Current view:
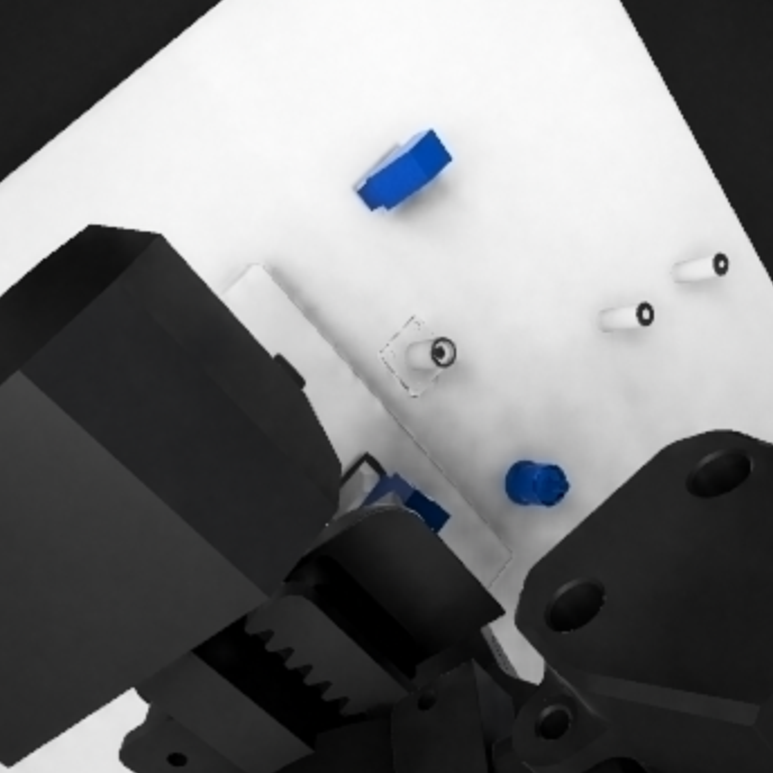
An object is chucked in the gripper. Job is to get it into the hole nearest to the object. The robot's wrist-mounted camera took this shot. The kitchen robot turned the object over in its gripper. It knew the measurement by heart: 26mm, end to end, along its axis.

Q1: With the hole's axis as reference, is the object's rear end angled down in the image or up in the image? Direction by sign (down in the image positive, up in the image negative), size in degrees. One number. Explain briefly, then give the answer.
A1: Leading end at (377, 504)
10 mm back along its center line: (388, 516)
If it were straight, that would be at (395, 508)
The difference has a component of 9.2 px down in the image
At about 3.8 px/mm, that's 9.2 / 3.8 = 2.4 mm
Its rear end leans asin(2.4 / 10) = 14° that way, so its leading end points up in the image
Answer: 14
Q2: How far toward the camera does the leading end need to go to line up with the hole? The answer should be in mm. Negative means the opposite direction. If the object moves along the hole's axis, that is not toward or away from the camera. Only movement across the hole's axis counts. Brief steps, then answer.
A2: Leading end at (377, 504), hole at (356, 496)
Gap along the axis ≈ 6.1 mm
Pushed straight in, it lands at (367, 503)
Its miss has a component of 12.7 px away from the camera
Scale that way ≈ 3.21 px/mm
Offset = 12.7 / 3.21 = 4.0 mm
Answer: 4.0
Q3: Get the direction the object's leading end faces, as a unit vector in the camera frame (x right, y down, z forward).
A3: [-0.33, -0.30, 0.90]
